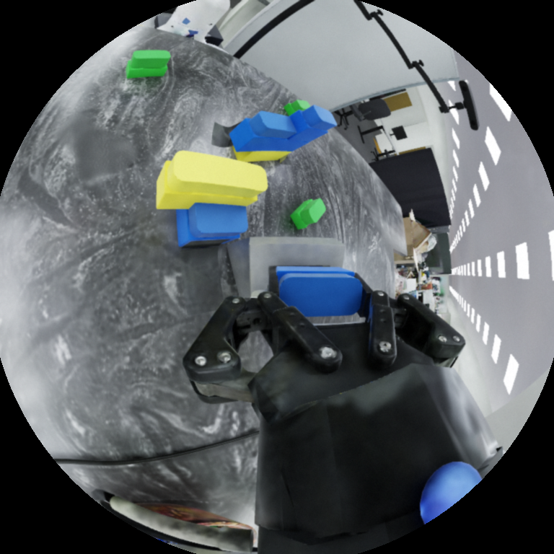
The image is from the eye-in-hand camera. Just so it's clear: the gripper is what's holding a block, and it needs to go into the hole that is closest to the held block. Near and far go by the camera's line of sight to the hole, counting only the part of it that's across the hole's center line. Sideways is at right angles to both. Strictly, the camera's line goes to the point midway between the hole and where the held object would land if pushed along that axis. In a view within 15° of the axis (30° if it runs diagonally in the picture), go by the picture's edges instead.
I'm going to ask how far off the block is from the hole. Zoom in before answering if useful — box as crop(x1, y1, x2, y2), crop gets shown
crop(220, 220, 360, 360)
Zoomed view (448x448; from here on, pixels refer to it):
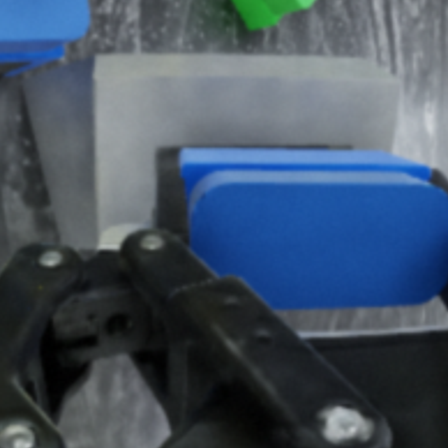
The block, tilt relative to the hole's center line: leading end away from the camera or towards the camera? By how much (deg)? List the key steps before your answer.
If it were straight, the block would be seen about 29° from end-on
It's seen about 14° from end-on
Its rear end leans 29 - 14 = 15° towards the camera, so its leading end points away from the camera
So: 15° away
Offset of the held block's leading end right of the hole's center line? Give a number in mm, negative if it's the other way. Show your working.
Leading end at (283, 200), hole at (254, 193)
Gap along the axis ≈ 13.0 mm
Pushed straight in, it lands at (273, 184)
Its miss has a component of 20.8 px right
Scale that way ≈ 3.1 px/mm
Offset = 20.8 / 3.1 = 6.7 mm
So: 6.7
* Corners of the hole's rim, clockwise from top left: (154, 146), (353, 144), (341, 234), (154, 240)
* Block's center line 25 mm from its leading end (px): (299, 217)
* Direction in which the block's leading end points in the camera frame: [-0.02, -0.15, 0.99]
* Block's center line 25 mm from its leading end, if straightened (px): (306, 238)
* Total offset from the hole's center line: 6.7 mm
